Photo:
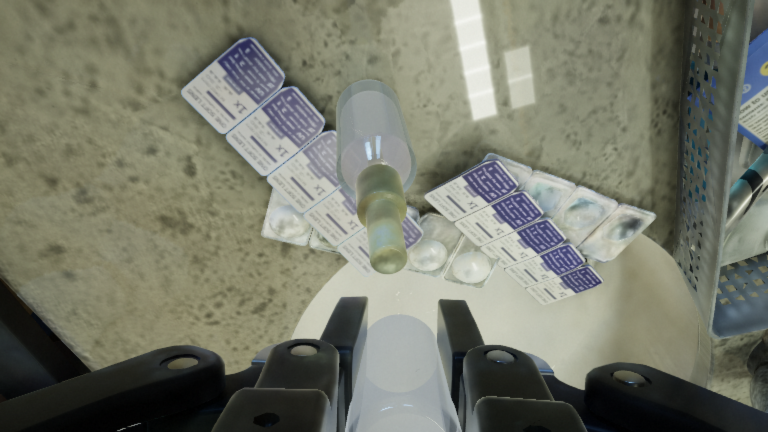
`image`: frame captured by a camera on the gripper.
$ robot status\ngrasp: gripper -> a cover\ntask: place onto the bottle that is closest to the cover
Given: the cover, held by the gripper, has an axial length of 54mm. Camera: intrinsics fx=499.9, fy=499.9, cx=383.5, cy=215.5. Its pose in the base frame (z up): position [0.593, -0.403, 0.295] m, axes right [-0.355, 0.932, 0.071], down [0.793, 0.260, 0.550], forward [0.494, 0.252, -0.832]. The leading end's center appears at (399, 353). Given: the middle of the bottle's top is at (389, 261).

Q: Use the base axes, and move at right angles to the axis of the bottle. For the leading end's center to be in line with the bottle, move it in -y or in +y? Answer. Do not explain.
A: -y
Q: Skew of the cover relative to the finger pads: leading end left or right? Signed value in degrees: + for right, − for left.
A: -1
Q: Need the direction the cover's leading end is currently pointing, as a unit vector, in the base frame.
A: [0.46, 0.26, -0.85]
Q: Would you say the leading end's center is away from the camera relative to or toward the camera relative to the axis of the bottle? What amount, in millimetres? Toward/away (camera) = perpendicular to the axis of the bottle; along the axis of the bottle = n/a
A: 5.0 mm away
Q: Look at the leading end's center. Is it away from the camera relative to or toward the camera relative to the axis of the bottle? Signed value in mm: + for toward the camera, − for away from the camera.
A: -5.0
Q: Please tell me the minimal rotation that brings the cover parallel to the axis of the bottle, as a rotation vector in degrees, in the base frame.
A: [-16, 28, 0]
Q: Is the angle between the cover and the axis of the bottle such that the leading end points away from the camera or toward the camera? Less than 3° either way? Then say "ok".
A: Away
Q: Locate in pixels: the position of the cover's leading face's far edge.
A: (403, 392)
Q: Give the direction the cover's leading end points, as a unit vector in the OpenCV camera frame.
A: [0.02, -0.03, 1.00]
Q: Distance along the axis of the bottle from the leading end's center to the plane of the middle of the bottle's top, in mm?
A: 32.6 mm
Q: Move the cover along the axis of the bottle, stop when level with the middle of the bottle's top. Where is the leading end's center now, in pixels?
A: (389, 273)
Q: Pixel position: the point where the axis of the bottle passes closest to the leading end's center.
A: (399, 340)
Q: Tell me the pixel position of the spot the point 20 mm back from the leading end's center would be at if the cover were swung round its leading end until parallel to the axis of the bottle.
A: (407, 420)
